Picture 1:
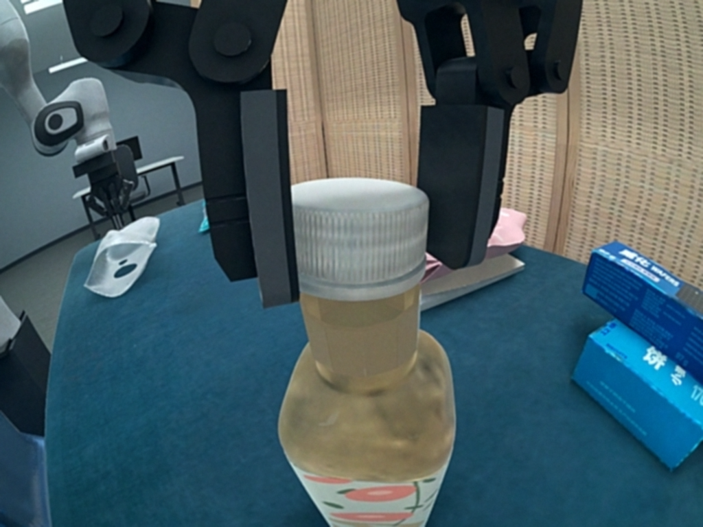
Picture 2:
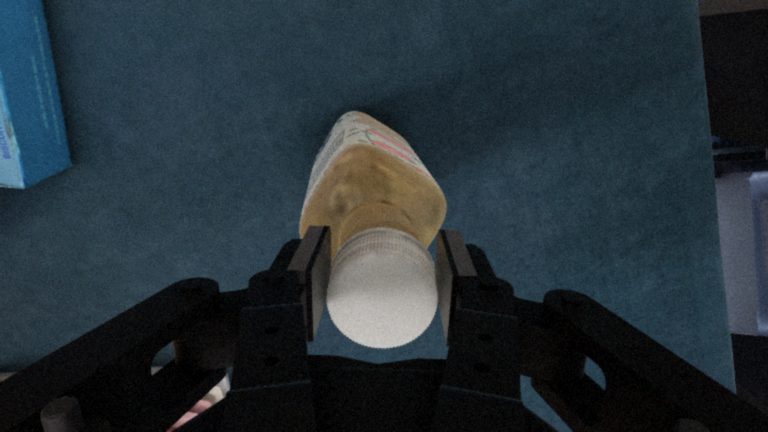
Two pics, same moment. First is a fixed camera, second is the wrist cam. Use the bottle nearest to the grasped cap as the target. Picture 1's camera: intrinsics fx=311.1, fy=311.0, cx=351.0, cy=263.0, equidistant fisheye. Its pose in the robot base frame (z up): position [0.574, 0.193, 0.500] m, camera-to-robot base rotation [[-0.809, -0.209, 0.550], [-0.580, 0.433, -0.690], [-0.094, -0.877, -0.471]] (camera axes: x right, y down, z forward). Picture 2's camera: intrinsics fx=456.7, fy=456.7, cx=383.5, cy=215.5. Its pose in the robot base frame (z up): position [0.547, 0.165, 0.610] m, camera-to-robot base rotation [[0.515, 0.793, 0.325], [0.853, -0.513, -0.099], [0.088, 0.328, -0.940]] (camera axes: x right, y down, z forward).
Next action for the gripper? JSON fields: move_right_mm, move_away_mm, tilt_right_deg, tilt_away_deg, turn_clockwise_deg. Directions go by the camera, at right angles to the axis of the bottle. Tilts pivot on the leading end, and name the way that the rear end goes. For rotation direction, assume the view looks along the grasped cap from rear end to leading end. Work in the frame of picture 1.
{"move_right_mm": 1.1, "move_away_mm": -2.9, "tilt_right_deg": -6, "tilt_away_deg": -2, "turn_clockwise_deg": 0}
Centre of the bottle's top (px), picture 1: x=359, y=291
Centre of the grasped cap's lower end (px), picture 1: x=352, y=261
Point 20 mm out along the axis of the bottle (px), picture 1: x=352, y=219
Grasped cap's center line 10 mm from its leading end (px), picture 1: x=352, y=224
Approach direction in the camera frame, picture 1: [0.09, 0.88, 0.47]
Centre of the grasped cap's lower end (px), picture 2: x=382, y=276
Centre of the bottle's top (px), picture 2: x=381, y=259
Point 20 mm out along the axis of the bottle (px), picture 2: x=386, y=284
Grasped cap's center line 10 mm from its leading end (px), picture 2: x=382, y=289
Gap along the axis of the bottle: 7 mm
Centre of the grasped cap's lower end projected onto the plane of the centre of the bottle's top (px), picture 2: x=381, y=267
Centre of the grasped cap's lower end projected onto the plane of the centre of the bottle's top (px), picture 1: x=354, y=286
